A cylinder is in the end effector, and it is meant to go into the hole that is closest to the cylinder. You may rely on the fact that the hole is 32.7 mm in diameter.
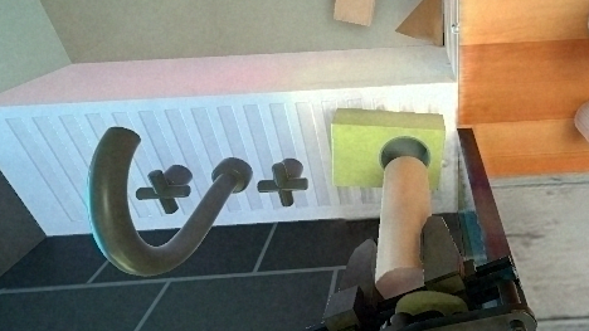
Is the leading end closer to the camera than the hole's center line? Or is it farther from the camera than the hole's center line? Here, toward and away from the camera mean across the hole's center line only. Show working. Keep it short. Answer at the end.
Leading end at [405, 174], hole at [405, 158]
Gap along the axis ≈ 9.6 mm
Pushed straight in, it lands at [405, 166]
Its miss has a component of 7.9 px farther from the camera
Scale that way ≈ 1.2 px/mm
Offset = 7.9 / 1.2 = 6.6 mm
=> farther
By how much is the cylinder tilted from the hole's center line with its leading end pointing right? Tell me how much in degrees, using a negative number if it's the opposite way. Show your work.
Leading end at [405, 174]
50 mm back along its center line: [406, 227]
If it were straight, that would be at [405, 228]
The difference has a component of 0.3 px right
At about 1.82 px/mm, that's 0.3 / 1.82 = 0.2 mm
Its back end leans asin(0.2 / 50) = 0° that way
=> 0
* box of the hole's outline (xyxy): [381, 137, 428, 177]
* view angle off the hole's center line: 34°
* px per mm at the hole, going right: 1.5
